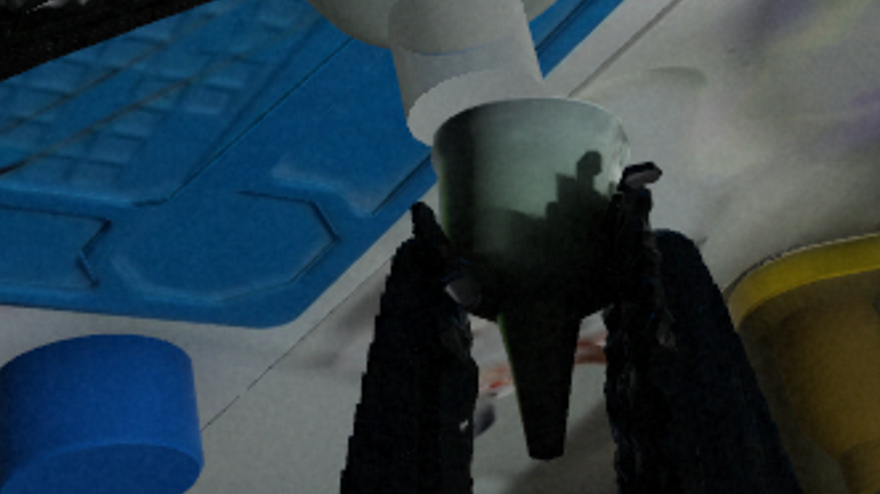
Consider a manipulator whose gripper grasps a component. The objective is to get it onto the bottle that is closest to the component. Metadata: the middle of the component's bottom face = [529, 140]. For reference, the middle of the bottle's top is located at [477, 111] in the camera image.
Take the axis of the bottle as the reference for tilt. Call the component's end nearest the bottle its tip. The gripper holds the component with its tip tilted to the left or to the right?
The tip is tilted to the right.
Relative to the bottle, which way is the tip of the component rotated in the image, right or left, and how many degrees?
Right, 10 degrees
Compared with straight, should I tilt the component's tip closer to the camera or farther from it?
Farther from the camera.
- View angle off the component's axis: 64°
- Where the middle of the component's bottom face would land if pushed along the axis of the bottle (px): [518, 98]
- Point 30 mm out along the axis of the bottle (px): [568, 481]
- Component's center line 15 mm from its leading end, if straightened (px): [576, 318]
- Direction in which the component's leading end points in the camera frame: [-0.06, -0.89, 0.45]
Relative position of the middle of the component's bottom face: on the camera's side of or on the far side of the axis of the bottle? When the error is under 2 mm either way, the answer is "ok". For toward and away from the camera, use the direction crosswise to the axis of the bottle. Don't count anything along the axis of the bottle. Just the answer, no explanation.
ok
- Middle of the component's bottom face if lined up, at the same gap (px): [487, 153]
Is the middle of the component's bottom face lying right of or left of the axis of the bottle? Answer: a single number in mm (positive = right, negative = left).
+3
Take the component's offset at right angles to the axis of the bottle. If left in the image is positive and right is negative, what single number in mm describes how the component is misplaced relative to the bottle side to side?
-3 mm
